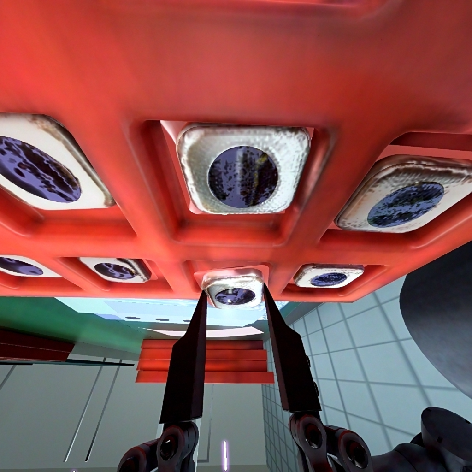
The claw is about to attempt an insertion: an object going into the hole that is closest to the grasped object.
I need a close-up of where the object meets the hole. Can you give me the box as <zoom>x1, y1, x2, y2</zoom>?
<zoom>120, 160, 360, 400</zoom>
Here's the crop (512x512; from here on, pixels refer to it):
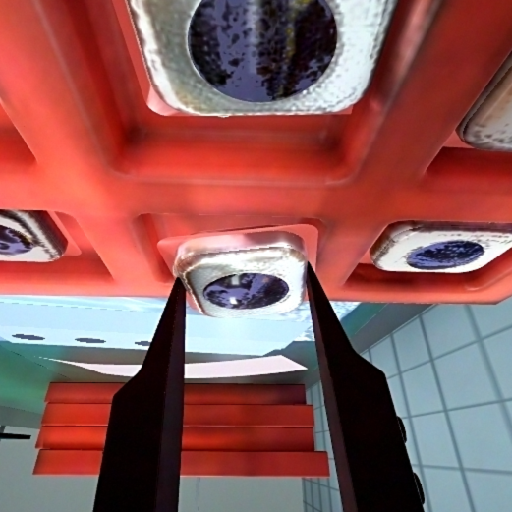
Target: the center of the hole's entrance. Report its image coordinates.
(230,257)
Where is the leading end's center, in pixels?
(244,262)
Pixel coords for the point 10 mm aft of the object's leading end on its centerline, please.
(246,292)
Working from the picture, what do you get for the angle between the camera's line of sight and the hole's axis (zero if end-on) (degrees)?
66°
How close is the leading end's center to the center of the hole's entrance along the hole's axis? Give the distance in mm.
5.6 mm
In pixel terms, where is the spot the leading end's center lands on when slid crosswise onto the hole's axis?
(229,273)
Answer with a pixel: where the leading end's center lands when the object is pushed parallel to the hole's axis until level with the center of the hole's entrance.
(244,246)
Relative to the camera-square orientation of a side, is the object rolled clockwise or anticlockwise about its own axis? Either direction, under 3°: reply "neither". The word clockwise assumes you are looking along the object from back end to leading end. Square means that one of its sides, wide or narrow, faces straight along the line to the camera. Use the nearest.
Anticlockwise
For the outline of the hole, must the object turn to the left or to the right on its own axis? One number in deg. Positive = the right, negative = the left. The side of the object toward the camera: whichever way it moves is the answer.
9
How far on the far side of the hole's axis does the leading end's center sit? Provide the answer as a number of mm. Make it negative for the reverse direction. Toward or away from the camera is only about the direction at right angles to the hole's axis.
-9.2
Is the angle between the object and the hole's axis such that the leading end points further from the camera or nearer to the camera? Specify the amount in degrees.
Further, 5°
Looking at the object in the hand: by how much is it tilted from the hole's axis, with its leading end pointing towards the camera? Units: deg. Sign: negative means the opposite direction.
-5
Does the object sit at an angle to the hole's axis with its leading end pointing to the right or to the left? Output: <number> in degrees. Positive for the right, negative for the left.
-3
